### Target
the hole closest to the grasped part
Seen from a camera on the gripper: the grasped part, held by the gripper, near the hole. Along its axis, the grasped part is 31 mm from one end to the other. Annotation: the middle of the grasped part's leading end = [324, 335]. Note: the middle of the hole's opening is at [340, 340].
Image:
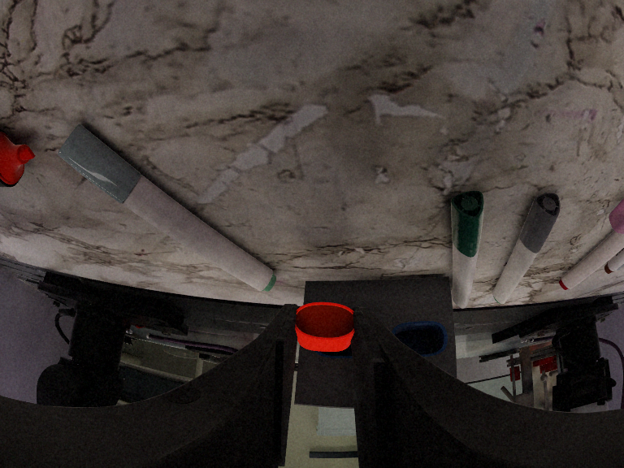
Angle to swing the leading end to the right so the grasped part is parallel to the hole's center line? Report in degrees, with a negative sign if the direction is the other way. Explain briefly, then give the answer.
Leading end at [324, 335]
30 mm back along its center line: [325, 320]
If it were straight, that would be at [311, 321]
The difference has a component of 13.4 px to the right
At about 2.53 px/mm, that's 13.4 / 2.53 = 5.3 mm
Its rear end leans asin(5.3 / 30) = 10° that way, so its leading end points to the left
Final answer: 10
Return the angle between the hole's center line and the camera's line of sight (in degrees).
11
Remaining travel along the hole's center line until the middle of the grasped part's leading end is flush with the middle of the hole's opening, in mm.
Hard to tell from nearly end-on: probably 8 to 24 mm. A look from the side would help.
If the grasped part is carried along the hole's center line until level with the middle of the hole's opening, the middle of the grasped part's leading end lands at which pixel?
[329, 340]
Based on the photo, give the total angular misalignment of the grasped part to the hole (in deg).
10
